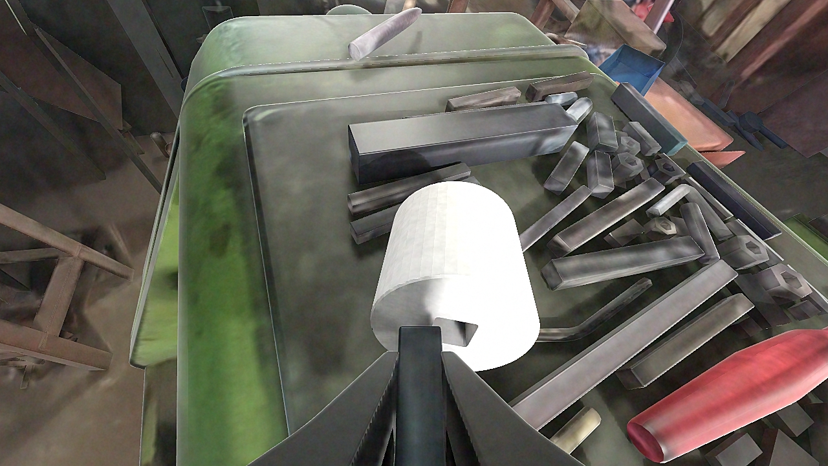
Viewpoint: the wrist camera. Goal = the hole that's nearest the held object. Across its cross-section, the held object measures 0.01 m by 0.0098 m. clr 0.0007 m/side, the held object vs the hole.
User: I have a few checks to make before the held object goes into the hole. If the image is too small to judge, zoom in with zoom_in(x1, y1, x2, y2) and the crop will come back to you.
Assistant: zoom_in(320, 216, 570, 466)
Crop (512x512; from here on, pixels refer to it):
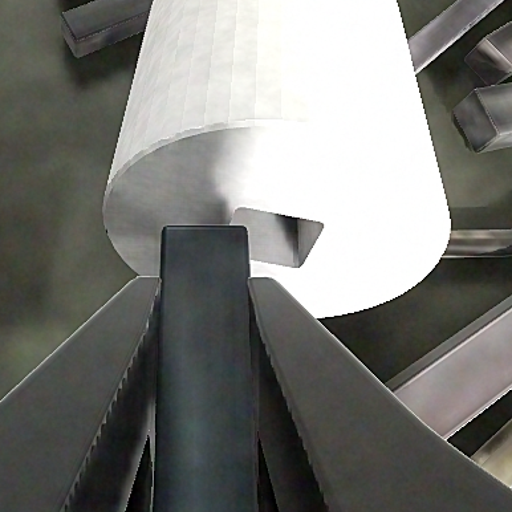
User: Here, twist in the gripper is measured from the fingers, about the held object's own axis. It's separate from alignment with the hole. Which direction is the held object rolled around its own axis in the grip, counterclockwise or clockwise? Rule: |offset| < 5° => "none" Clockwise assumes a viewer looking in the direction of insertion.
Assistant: none
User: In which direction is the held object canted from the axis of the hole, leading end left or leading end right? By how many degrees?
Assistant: 5.0° left
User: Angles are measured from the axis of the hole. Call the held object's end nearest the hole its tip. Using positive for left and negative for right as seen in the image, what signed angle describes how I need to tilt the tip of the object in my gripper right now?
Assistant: -5.0°
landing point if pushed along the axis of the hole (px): (207, 210)
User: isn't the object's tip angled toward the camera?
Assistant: yes
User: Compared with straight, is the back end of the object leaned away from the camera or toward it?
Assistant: Away from the camera
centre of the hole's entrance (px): (270, 239)
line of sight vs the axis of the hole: 58.0°
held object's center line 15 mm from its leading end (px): (205, 382)
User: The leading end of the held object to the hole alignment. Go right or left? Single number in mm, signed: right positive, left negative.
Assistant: 8.0
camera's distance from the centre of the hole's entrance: 8.4 cm
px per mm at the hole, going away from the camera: 4.4
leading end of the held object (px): (204, 238)
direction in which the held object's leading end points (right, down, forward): [0.01, -0.80, 0.60]
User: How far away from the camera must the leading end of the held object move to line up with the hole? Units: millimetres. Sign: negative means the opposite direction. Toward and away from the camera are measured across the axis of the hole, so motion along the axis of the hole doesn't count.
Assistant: 5.2
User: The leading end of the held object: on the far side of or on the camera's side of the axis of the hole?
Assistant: camera's side
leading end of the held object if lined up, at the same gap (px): (270, 266)
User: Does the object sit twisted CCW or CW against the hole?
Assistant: It sits twisted 10.1° CCW.
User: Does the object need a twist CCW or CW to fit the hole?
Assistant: It needs a 10.1° twist CW.
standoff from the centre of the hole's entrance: 3.8 mm
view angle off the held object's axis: 71.0°
